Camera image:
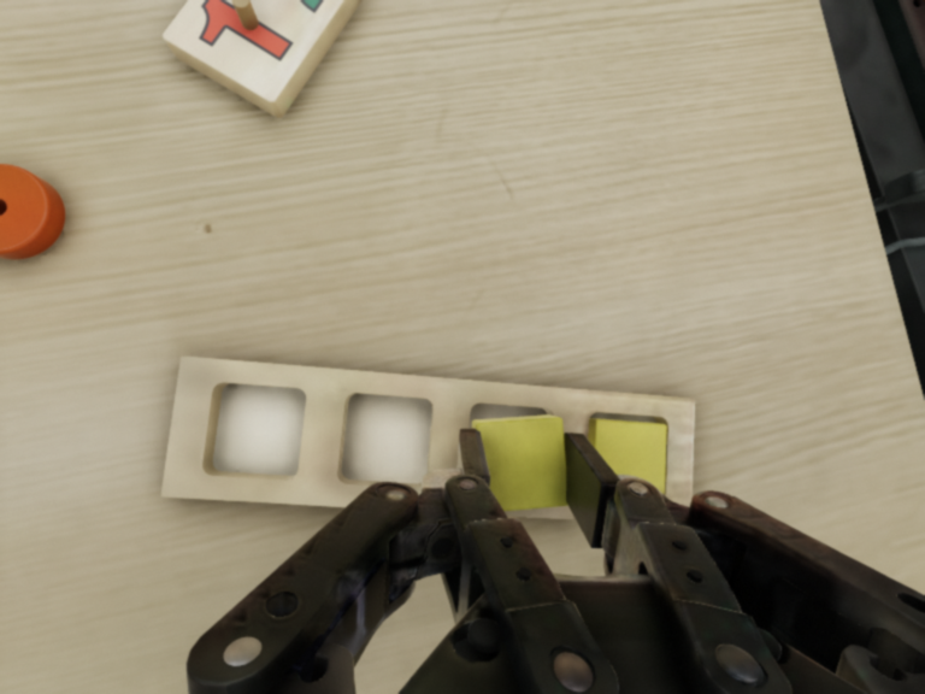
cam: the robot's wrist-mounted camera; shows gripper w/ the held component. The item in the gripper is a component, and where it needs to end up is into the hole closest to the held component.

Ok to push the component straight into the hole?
Not yet. Twist the component 8° clockwise, as seen from its tail end. Then guide it straight in.
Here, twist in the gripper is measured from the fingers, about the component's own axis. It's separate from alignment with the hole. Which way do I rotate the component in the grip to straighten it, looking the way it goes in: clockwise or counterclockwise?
clockwise
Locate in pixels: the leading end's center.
x=513, y=457
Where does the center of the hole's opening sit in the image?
x=510, y=449
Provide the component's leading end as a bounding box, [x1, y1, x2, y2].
[471, 414, 556, 501]
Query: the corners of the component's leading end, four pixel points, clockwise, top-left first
x=471, y=419, x=550, y=414, x=556, y=495, x=476, y=501
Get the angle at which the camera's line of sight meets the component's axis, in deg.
14
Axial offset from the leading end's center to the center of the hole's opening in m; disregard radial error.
Unclear when looking along the axis: roughly 0.0020 to 0.0220 m. A look from the side would settle it.
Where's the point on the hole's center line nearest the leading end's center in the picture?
x=518, y=454
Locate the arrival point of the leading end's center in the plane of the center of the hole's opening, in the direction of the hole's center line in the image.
x=505, y=452
